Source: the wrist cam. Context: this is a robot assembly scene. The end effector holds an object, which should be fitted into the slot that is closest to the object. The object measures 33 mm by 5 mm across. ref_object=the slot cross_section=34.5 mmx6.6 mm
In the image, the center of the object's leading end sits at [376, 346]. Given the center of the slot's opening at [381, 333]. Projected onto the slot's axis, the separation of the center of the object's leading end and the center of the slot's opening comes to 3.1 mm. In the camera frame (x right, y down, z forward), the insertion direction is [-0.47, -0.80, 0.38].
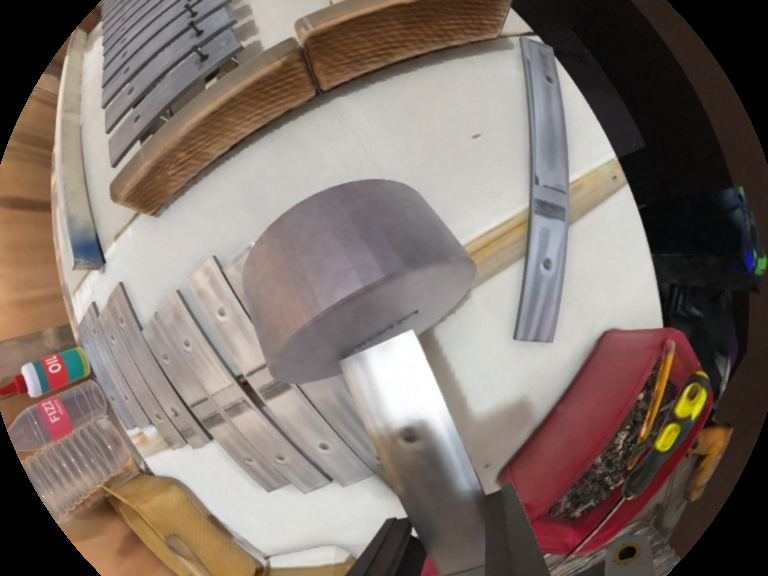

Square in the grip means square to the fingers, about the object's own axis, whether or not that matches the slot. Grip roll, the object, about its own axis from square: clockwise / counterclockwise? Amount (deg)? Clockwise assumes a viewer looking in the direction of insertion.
5° clockwise
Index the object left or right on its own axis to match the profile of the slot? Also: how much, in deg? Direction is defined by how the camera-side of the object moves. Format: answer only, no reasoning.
1° right
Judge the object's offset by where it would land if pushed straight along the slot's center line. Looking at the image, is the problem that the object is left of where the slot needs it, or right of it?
It's left of it.
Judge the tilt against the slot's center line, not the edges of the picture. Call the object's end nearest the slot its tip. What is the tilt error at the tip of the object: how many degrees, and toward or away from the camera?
6° toward the camera
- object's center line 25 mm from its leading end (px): [400, 404]
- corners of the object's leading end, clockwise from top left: [338, 361], [413, 328], [414, 329], [342, 361]
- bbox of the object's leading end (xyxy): [338, 328, 414, 361]
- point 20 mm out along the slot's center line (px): [405, 377]
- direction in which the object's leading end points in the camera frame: [-0.38, -0.88, 0.29]
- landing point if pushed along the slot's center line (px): [372, 339]
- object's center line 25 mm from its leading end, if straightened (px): [406, 401]
